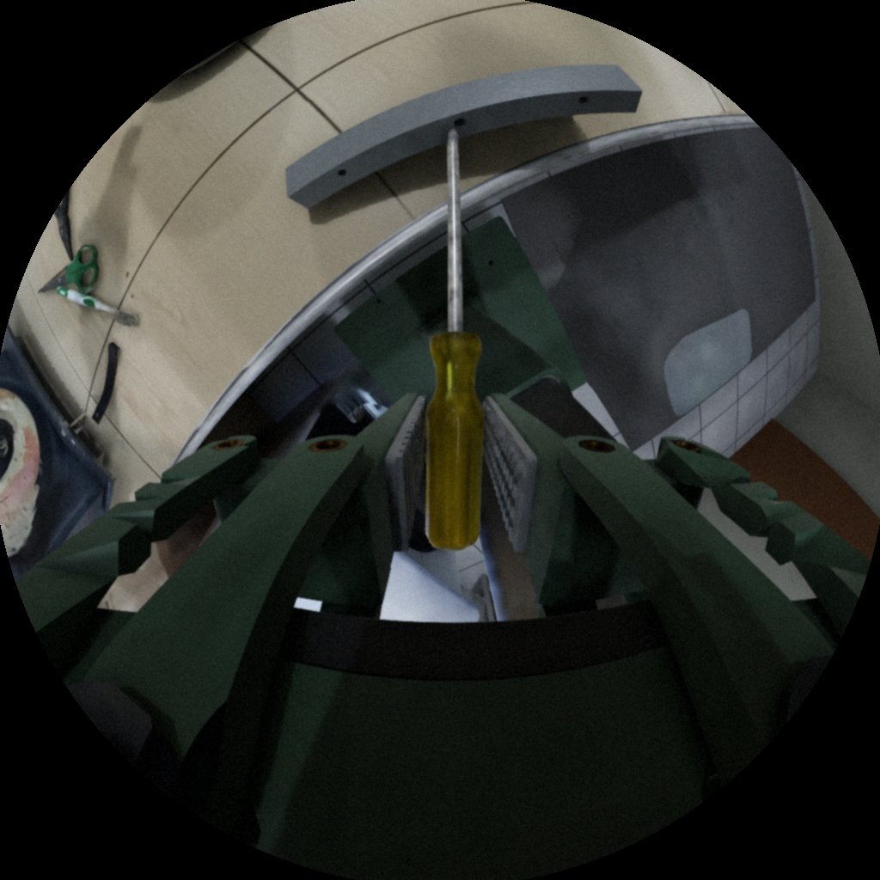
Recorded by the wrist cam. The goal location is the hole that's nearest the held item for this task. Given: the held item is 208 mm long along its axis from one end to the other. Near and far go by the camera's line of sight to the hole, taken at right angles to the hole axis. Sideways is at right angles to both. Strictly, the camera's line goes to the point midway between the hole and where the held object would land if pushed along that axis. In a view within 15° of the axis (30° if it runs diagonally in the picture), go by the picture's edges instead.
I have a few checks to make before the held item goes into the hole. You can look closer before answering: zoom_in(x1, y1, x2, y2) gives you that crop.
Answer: zoom_in(390, 90, 490, 190)
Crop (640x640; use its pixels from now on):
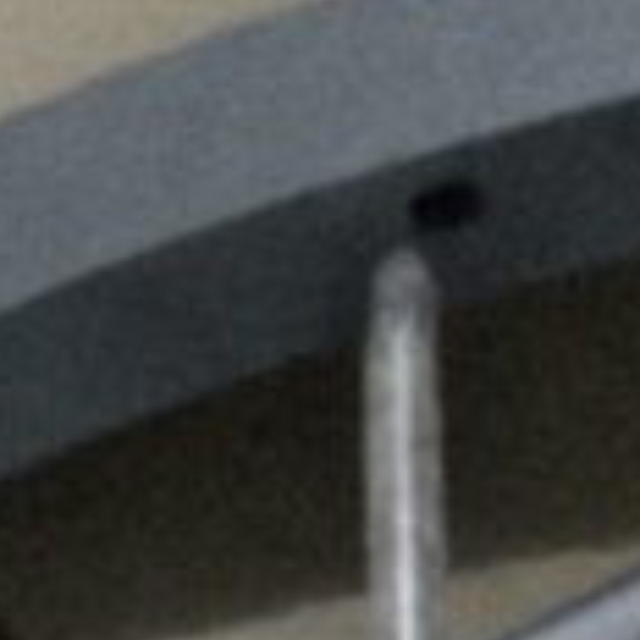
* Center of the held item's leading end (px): [405, 250]
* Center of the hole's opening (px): [448, 207]
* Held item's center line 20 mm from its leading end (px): [408, 385]
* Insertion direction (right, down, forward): [-0.25, -0.96, -0.12]
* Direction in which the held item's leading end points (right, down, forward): [0.01, -1.00, -0.09]
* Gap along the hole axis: 2.7 mm
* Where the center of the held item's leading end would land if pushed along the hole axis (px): [396, 233]
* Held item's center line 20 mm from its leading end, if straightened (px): [474, 388]

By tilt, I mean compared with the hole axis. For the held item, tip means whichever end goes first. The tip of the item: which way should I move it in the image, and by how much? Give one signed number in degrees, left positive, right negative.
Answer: 13.3°

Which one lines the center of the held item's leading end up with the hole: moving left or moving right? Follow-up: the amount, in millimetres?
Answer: 5.0 mm right

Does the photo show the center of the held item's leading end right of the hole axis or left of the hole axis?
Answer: Left

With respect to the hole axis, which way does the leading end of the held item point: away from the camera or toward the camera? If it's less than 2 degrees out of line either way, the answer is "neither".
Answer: Away

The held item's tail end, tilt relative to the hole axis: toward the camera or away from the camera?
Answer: Toward
